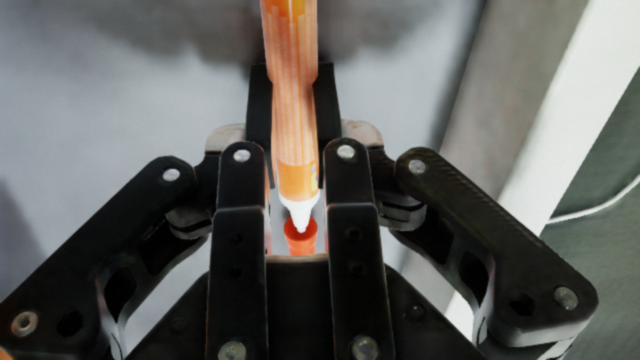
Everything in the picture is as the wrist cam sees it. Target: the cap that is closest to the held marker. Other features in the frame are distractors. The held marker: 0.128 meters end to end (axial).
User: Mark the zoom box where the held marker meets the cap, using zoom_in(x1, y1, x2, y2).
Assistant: zoom_in(240, 180, 340, 280)
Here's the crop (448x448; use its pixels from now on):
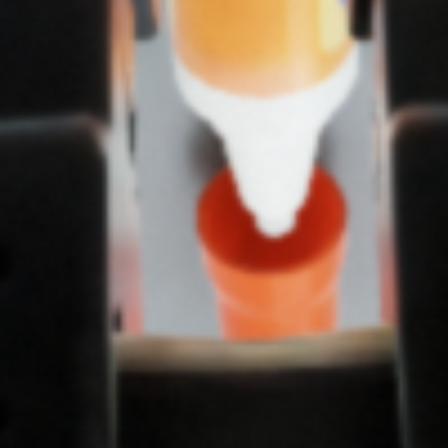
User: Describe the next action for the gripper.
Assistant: It's lined up and straight, so push it straight in.
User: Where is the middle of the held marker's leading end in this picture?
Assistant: (275, 224)
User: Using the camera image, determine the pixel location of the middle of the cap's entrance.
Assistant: (271, 213)
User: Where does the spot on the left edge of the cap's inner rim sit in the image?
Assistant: (203, 218)
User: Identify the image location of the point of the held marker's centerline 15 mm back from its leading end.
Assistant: (269, 125)
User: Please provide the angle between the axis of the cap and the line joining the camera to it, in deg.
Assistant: 37
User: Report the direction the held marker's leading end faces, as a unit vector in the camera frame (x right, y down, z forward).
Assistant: [0.01, 0.66, 0.75]
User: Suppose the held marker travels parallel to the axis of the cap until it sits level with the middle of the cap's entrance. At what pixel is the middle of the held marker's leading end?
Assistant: (275, 228)
